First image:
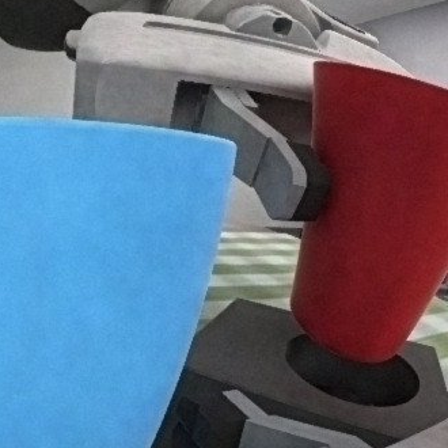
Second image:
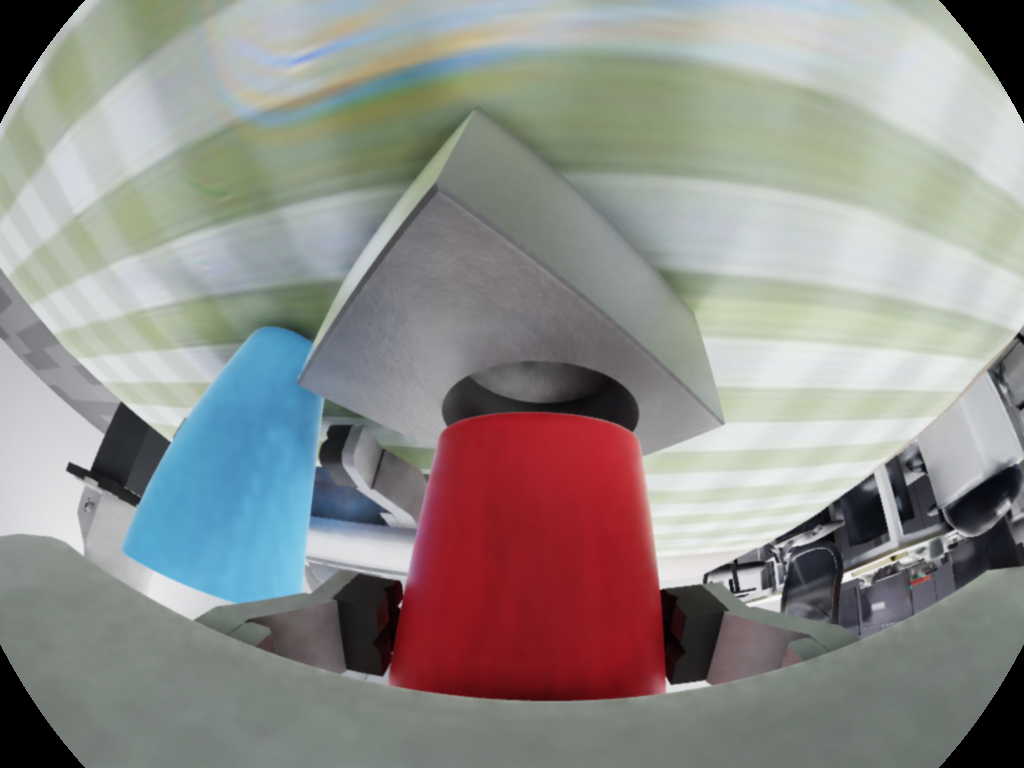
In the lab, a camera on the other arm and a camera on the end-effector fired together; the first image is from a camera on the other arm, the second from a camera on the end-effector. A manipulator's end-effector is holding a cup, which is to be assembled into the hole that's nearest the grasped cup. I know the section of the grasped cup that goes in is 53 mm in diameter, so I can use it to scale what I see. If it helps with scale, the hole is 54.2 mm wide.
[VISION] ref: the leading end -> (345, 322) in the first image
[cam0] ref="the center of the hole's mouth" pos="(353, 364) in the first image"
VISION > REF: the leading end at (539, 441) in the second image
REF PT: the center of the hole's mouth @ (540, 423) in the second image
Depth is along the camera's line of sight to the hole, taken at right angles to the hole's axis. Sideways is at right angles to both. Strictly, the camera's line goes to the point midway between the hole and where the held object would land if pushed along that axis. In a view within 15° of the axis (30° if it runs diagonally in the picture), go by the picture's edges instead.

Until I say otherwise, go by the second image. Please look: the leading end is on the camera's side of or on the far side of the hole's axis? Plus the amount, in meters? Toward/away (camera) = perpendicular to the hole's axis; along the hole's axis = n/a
Camera's side, 0.011 m
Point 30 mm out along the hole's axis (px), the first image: (376, 279)
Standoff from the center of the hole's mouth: 0.011 m
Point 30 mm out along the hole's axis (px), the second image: (535, 529)
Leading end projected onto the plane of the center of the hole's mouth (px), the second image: (540, 402)
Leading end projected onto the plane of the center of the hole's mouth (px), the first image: (336, 350)
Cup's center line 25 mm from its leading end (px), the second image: (535, 547)
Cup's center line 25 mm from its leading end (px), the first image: (370, 259)
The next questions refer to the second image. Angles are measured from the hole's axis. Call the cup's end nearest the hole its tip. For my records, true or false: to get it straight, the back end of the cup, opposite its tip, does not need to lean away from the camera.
True
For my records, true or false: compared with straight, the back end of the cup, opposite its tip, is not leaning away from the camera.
False
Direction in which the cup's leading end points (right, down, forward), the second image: [0.05, -0.92, 0.38]
